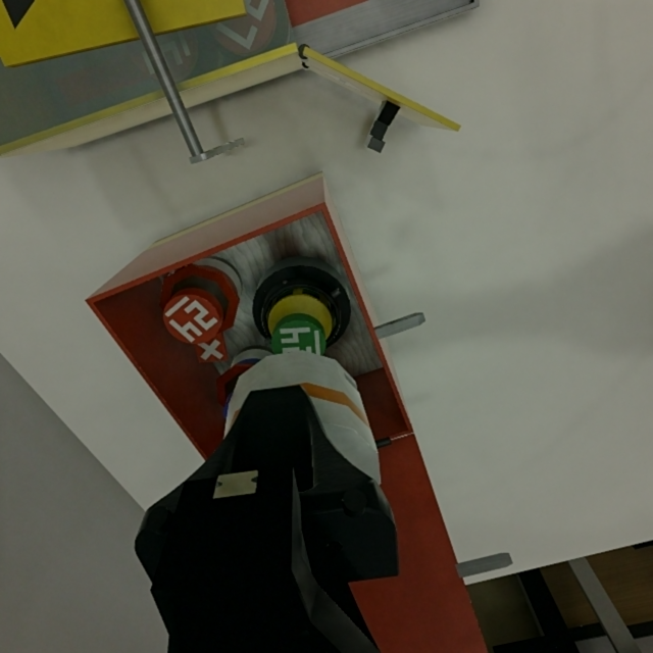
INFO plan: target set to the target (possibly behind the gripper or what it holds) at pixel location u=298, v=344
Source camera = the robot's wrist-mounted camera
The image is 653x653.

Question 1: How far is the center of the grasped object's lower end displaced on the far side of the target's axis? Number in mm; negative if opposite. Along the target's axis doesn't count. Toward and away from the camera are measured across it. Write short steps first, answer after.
Leading end at [295, 405], target at [298, 344]
Gap along the axis ≈ 51.8 mm
Pushed straight on, it lands at [299, 350]
Its miss has a component of 5.8 px further from the camera
Scale that way ≈ 1.41 px/mm
Offset = 5.8 / 1.41 = 4.1 mm
So: 4.1

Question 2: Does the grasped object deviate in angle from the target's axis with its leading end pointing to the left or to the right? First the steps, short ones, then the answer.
Leading end at [295, 405]
10 mm back along its center line: [296, 418]
If it were straight, that would be at [294, 419]
The difference has a component of 2.0 px to the right
At about 2.12 px/mm, that's 2.0 / 2.12 = 0.9 mm
Its rear end leans asin(0.9 / 10) = 5° that way, so its leading end points to the left
So: Left

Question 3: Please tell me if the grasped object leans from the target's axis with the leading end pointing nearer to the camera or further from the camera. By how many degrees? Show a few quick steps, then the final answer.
Leading end at [295, 405]
10 mm back along its center line: [296, 418]
If it were straight, that would be at [294, 419]
The difference has a component of 0.4 px nearer to the camera
At about 1.63 px/mm, that's 0.4 / 1.63 = 0.2 mm
Its rear end leans asin(0.2 / 10) = 1° that way, so its leading end points further from the camera
So: Further, 1°

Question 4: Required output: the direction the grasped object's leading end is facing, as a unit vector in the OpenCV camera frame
[-0.12, -0.46, 0.88]

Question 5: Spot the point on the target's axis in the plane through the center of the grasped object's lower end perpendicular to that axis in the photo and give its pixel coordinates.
[294, 399]

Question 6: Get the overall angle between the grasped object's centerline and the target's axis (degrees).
6°
